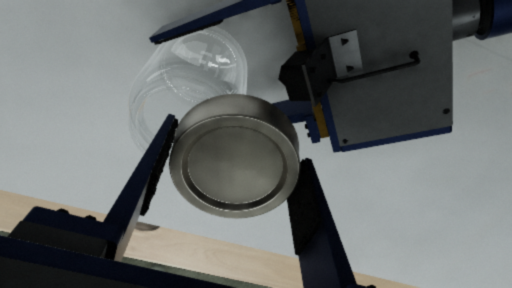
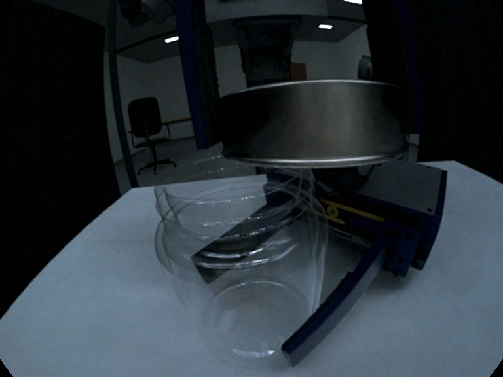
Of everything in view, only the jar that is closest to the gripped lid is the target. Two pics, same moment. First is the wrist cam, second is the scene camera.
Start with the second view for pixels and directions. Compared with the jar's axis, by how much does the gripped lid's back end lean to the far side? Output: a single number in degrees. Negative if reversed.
1
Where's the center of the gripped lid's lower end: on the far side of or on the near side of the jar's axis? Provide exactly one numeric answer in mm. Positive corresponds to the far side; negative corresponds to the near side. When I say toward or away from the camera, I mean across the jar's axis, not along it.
5.6
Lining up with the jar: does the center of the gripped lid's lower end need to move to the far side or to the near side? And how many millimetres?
near side, 5.6 mm
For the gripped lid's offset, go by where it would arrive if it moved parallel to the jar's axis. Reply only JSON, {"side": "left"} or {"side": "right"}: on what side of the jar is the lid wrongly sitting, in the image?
{"side": "right"}
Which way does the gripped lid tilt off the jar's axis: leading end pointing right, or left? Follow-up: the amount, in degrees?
right, 1°
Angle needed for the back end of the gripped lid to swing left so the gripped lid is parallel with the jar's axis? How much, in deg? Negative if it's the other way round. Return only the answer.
-1
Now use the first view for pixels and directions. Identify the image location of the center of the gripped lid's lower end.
(236, 150)
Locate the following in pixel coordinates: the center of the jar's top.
(180, 132)
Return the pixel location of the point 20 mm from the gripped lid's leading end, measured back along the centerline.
(235, 171)
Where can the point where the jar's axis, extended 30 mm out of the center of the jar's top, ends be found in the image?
(170, 164)
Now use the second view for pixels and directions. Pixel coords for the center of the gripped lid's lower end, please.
(314, 143)
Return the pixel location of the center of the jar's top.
(231, 167)
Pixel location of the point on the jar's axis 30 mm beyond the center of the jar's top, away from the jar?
(221, 88)
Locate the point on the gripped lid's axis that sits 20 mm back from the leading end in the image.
(311, 92)
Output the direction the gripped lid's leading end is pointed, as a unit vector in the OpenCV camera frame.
[0.12, 0.93, 0.35]
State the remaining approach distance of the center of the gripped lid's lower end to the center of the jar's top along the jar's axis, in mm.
6.1 mm
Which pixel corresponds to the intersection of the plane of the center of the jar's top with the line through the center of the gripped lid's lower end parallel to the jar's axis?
(315, 157)
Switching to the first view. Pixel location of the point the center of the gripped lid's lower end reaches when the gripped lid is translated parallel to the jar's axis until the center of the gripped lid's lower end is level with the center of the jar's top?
(236, 145)
